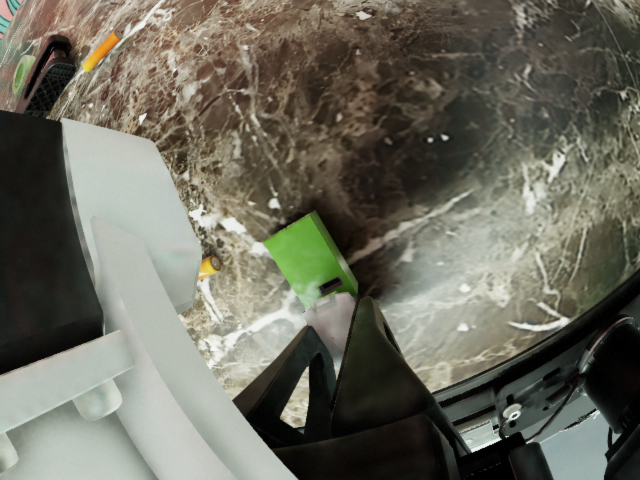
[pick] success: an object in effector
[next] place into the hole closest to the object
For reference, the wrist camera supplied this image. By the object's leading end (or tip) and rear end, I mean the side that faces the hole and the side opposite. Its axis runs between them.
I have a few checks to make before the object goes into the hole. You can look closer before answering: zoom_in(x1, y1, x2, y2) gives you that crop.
zoom_in(270, 240, 370, 340)
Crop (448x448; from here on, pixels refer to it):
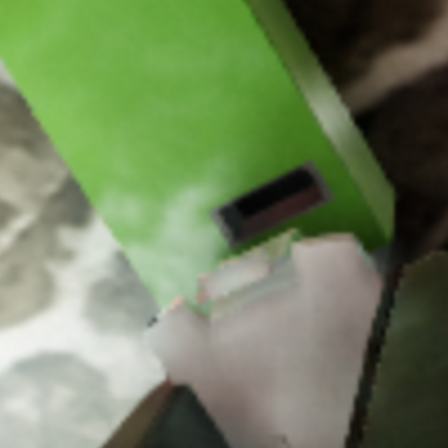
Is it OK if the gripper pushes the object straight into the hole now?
Not yet. Shift the object 3.0 mm nearer to the camera. Then guide it straight in.
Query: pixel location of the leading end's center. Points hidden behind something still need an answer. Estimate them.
(257, 252)
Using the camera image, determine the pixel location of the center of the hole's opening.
(270, 204)
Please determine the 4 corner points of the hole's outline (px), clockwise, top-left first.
(216, 210), (305, 166), (325, 199), (236, 242)
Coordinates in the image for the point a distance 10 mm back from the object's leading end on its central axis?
(244, 294)
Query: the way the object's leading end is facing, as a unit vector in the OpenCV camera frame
[0.16, -0.23, 0.96]
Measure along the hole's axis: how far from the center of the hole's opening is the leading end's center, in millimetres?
5.9 mm
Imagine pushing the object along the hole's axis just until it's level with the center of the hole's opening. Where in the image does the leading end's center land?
(264, 229)
